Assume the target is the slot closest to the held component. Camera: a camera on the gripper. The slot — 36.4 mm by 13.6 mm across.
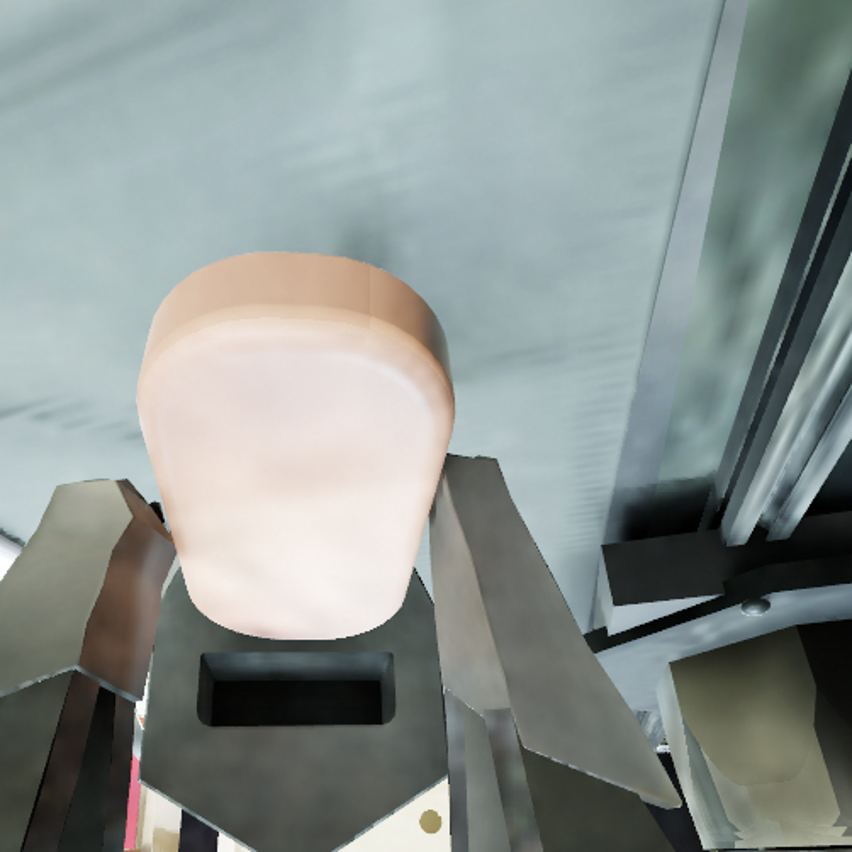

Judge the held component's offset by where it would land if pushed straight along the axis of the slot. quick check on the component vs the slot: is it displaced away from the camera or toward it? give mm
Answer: away from the camera, 9.9 mm
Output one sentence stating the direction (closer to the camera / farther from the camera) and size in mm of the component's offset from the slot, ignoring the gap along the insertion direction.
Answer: The component is 9.9 mm farther from the camera.
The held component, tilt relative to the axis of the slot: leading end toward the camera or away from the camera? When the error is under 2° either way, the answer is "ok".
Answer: toward
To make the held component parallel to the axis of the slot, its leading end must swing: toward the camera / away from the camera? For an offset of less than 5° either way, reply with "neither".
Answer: away
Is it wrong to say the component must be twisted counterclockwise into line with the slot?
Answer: No
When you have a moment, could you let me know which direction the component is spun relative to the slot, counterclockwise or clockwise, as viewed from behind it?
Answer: Clockwise
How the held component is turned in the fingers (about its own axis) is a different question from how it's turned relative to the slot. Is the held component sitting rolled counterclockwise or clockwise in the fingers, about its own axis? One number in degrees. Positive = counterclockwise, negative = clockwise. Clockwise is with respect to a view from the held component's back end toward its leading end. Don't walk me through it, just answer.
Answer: -0.9
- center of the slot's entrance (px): x=297, y=688
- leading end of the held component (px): x=298, y=615
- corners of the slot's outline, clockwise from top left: x=200, y=652, x=393, y=652, x=397, y=724, x=195, y=726
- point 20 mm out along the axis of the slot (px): x=297, y=658
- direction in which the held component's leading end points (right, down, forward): [-0.07, 0.54, 0.84]
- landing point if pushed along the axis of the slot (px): x=298, y=636
